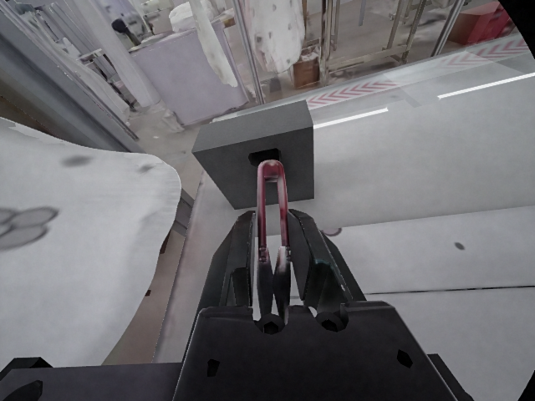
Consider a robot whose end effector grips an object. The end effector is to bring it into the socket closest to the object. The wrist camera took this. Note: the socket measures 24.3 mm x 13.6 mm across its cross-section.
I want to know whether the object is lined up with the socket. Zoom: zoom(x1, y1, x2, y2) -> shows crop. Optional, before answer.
zoom(200, 120, 330, 250)
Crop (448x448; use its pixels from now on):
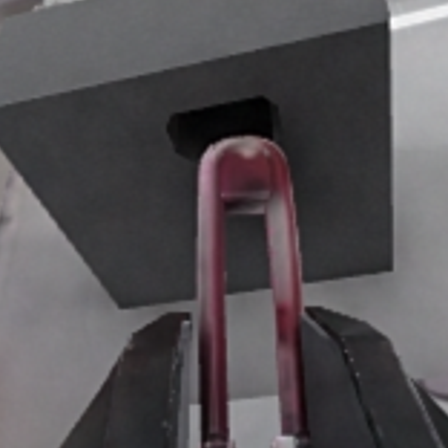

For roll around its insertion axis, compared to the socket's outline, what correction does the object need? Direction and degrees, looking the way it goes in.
Counterclockwise 13.5°

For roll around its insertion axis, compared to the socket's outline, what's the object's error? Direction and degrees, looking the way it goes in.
Clockwise 13.5°

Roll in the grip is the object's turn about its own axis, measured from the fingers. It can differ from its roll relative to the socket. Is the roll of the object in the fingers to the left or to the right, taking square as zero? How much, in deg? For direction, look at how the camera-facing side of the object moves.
0.6 degrees left

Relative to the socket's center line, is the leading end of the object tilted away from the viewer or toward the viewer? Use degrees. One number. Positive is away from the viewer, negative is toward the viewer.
-11.3

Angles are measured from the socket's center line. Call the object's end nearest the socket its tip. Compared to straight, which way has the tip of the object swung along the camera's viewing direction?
Toward the camera

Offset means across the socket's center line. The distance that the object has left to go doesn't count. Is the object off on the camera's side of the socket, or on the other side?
the other side

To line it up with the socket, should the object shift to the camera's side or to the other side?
the camera's side

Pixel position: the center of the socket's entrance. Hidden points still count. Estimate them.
(224, 130)

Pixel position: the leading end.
(243, 143)

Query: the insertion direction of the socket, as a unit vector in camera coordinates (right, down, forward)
[-0.01, -0.82, 0.58]

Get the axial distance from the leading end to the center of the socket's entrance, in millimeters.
1.3

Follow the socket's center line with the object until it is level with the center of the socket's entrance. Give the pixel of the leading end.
(243, 139)

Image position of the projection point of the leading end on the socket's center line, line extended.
(224, 134)
